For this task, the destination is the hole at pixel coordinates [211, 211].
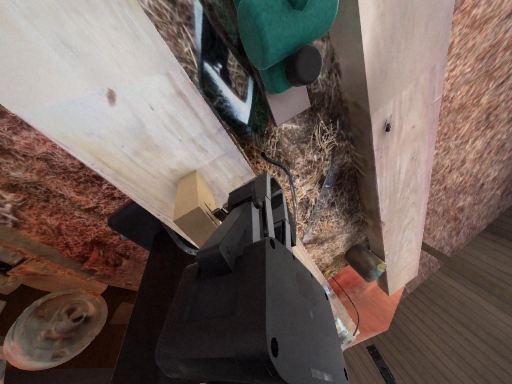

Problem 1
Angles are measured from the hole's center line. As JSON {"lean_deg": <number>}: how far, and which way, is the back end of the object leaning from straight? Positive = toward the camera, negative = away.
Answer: {"lean_deg": 21}
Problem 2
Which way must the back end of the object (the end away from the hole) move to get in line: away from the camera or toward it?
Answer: Away from the camera
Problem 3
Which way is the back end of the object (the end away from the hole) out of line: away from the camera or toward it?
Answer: Toward it
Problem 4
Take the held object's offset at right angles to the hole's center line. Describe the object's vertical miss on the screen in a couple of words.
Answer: Too far down
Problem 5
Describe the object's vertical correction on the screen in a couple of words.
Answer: Move it up
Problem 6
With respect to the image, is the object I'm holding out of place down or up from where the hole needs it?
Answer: down
